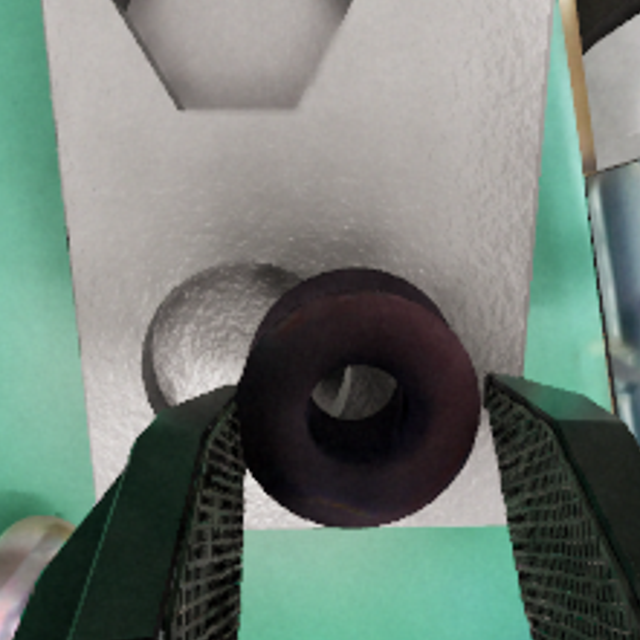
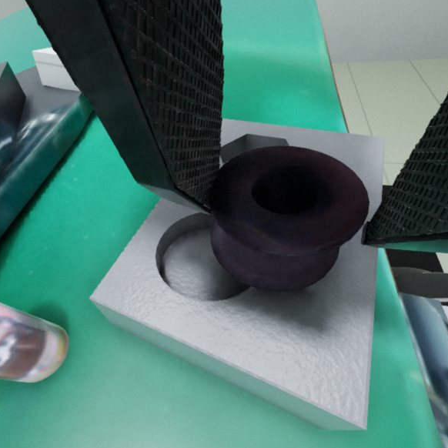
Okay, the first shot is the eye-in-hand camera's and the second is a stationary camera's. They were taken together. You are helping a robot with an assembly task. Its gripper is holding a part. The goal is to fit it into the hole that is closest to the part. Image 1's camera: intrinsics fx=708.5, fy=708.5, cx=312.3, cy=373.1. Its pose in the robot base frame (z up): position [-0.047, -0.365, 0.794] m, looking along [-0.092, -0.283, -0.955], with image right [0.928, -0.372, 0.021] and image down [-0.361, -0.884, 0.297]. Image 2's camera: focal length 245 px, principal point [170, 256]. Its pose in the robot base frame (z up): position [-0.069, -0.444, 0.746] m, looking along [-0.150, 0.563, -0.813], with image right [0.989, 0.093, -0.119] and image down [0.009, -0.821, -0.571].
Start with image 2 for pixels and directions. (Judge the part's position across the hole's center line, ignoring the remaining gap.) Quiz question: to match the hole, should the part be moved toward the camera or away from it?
Away from it
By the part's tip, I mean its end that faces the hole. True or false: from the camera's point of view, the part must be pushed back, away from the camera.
True
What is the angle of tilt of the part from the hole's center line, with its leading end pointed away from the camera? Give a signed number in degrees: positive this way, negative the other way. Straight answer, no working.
1
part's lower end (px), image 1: [352, 376]
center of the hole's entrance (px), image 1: [246, 370]
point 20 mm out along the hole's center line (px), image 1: [237, 410]
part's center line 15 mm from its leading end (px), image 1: [361, 413]
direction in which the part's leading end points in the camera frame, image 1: [-0.02, -0.32, 0.95]
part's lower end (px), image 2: [270, 236]
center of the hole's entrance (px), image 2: [208, 250]
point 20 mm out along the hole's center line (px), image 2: [209, 207]
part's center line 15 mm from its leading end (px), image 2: [284, 195]
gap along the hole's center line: 12 mm
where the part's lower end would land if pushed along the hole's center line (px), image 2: [262, 261]
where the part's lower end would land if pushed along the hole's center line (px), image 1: [347, 354]
